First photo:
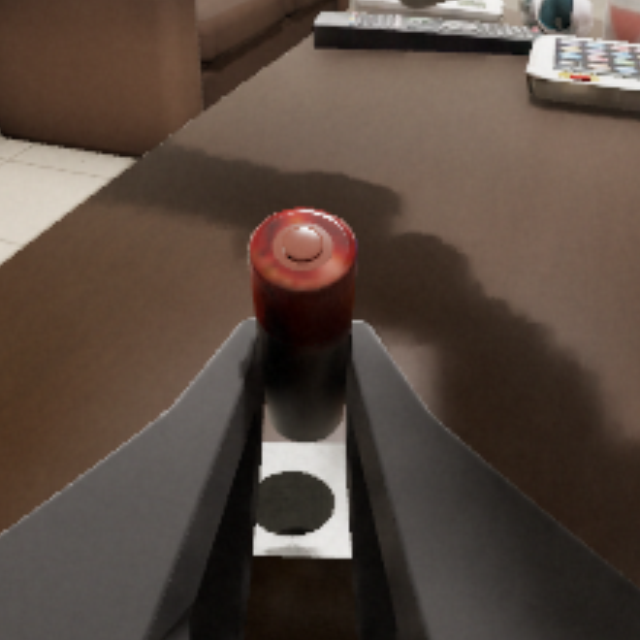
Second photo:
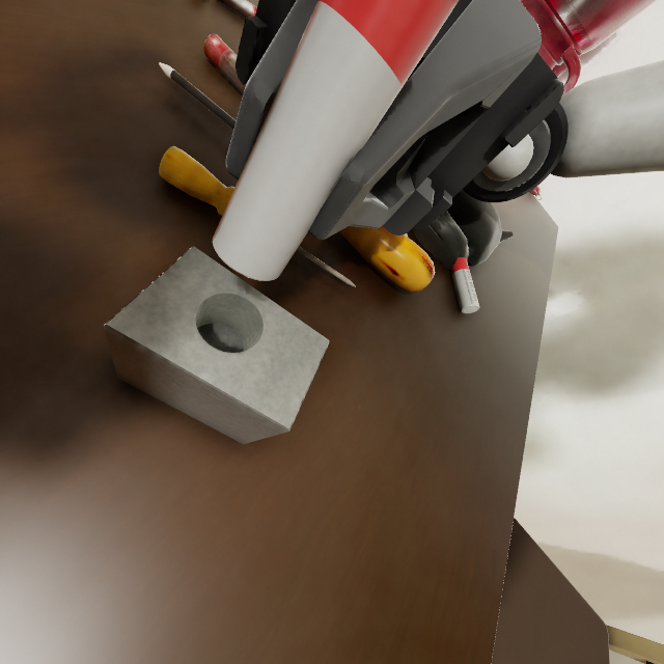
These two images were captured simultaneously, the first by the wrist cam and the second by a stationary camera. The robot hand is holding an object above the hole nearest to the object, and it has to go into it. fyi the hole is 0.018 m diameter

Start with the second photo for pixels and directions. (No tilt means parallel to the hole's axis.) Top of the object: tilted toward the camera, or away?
Away
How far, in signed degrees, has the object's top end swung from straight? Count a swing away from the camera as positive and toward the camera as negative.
+20.9°
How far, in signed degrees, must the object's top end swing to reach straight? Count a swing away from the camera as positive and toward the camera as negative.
-20.9°
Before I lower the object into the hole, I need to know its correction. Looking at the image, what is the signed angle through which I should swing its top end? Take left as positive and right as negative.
1.5°
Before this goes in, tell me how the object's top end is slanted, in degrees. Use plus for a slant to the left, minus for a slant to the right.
-1.5°
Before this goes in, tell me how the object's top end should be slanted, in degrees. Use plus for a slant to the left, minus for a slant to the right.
+1.5°
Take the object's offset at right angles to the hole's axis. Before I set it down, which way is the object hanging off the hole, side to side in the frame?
Left
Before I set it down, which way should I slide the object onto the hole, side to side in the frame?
Right
